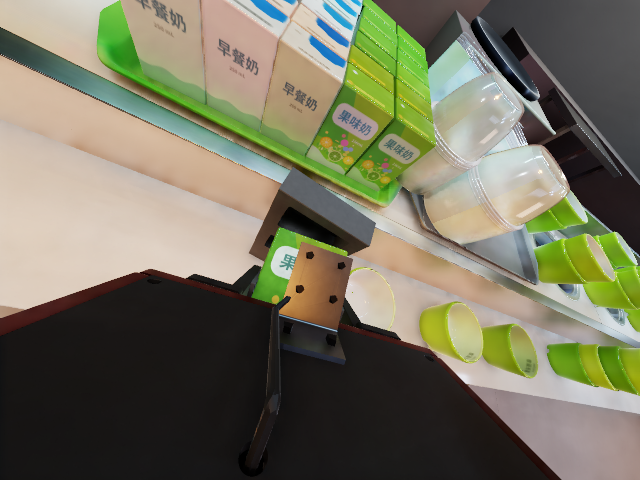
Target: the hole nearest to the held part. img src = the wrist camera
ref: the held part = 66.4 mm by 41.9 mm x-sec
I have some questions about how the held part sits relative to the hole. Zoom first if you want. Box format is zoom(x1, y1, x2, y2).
zoom(250, 170, 380, 300)
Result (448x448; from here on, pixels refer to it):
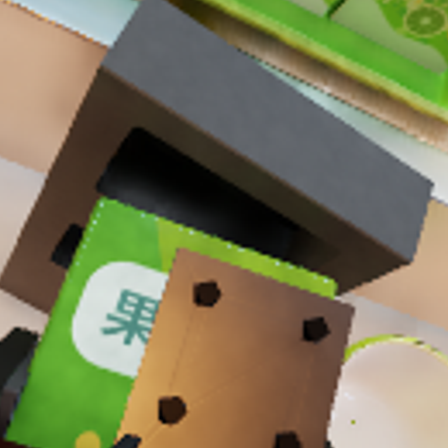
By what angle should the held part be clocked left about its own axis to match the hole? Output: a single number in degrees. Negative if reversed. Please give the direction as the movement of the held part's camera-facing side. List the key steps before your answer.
Across its leading end, its midline runs from (92, 229) to (309, 306)
Matched to the hole, that would run from (95, 220) to (300, 312)
So it's rolled about 10° left
Answer: -10
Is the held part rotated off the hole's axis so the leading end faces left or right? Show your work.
Leading end at (203, 268)
10 mm back along its center line: (194, 300)
If it were straight, that would be at (190, 299)
The difference has a component of 4.4 px right
At about 3.67 px/mm, that's 4.4 / 3.67 = 1.2 mm
Its tail end leans asin(1.2 / 10) = 7° that way, so its leading end points left
Answer: left
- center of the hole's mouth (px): (212, 219)
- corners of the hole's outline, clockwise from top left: (133, 122), (345, 253), (272, 293), (91, 188)
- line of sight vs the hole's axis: 60 degrees
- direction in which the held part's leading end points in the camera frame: [0.23, -0.84, 0.49]
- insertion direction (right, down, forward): [0.34, -0.80, 0.49]
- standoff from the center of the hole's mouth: 15.9 mm
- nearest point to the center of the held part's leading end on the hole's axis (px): (191, 264)
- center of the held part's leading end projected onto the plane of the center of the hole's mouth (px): (223, 223)
